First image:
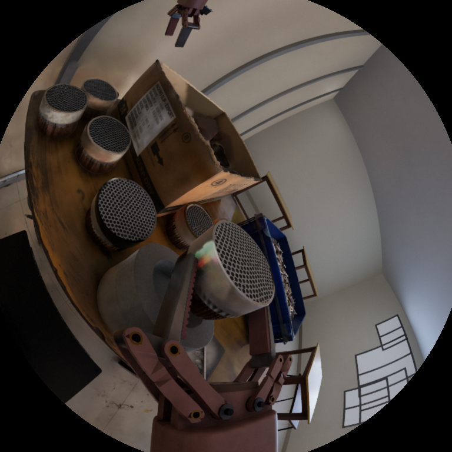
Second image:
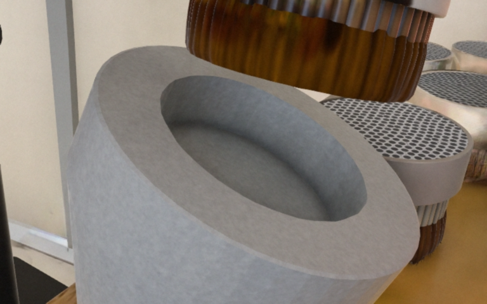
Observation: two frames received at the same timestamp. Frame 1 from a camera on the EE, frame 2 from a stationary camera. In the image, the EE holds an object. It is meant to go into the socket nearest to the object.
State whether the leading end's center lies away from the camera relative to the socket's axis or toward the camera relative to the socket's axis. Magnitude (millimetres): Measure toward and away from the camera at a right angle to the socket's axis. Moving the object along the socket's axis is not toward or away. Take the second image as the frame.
Toward, 3.0 mm
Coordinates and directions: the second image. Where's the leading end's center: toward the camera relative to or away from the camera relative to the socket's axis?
Toward
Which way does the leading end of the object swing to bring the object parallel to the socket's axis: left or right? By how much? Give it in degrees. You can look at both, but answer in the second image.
Left, 16°
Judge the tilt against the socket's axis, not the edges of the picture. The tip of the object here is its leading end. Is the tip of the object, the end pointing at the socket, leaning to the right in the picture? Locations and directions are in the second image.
Yes
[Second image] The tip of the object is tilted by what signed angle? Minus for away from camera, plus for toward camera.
+12°
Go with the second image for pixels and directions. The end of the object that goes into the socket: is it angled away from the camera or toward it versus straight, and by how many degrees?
Toward the camera, 12°
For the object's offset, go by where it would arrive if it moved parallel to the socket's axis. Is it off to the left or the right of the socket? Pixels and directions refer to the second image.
left
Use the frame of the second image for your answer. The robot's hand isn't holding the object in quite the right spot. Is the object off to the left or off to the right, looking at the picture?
It's off to the left.
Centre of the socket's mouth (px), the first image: (180, 292)
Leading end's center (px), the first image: (203, 284)
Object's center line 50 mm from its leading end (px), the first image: (241, 262)
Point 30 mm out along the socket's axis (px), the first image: (203, 280)
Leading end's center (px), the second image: (296, 72)
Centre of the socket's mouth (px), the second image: (267, 140)
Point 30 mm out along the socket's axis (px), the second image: (308, 70)
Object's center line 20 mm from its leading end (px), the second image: (311, 11)
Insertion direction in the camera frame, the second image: [-0.43, 0.77, 0.47]
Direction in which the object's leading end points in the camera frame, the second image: [-0.21, 0.94, 0.27]
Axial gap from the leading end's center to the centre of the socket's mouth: 28.4 mm
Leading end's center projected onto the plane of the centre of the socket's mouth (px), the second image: (258, 138)
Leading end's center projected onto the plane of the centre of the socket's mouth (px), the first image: (182, 296)
